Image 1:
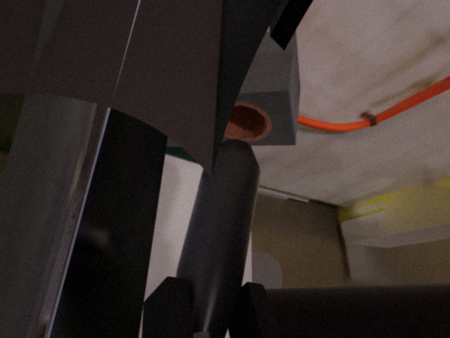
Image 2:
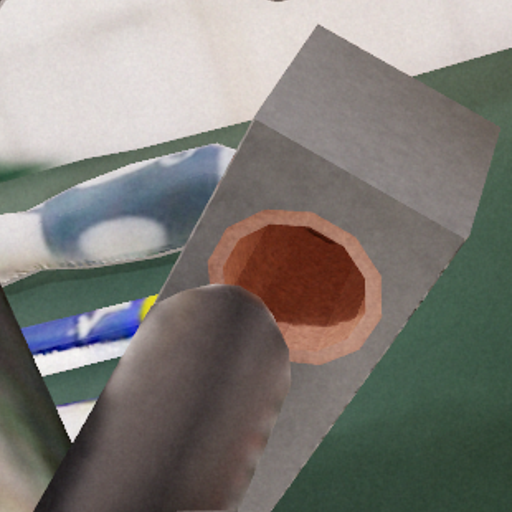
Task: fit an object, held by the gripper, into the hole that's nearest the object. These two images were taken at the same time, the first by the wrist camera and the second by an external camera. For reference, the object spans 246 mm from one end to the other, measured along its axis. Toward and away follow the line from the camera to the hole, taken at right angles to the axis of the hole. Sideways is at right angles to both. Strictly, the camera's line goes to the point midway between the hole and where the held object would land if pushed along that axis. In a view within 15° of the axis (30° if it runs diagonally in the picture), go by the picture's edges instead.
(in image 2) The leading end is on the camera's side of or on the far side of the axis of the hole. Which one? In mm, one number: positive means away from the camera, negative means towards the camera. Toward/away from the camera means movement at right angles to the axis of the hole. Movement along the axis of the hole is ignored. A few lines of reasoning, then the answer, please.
Image 2: leading end at [230, 322], hole at [293, 289]
Image 1: leading end at [236, 148], hole at [241, 123]
Let g be the gap along the axis, d the offset away from image 2's camera, and s the offset to the right in image 2
s ≈ -6.4 mm
In image 2 it looks 8.6 mm out along the axis: 0.56 g + 0.83 d + 0.02 s = 8.6
In image 1 it looks 0.1 mm across the axis (right is positive): -0.91 d + 0.41 s = 0.1
Solving: g = 20.0 mm, d = -3.0 mm
So: -3.0
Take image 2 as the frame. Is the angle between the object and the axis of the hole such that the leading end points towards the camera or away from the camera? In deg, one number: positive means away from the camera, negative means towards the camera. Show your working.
If it were straight, the object would be seen about 37° from end-on
It's seen about 38° from end-on
Its tail end leans 38 - 37 = 1° away from the camera, so its leading end points towards the camera
So: -1
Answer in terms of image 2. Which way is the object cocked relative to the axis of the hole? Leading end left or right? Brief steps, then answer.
Leading end at [230, 322]
30 mm back along its center line: [170, 446]
If it were straight, that would be at [165, 441]
The difference has a component of 6.2 px right
At about 7.54 px/mm, that's 6.2 / 7.54 = 0.8 mm
Its tail end leans asin(0.8 / 30) = 2° that way, so its leading end points left
So: left
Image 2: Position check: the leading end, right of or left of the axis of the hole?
left
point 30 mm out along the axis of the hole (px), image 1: [230, 176]
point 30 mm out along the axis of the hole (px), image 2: [242, 393]
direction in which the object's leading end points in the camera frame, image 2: [0.31, -0.53, 0.79]
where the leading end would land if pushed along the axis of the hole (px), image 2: [265, 258]
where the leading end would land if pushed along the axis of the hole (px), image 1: [243, 113]
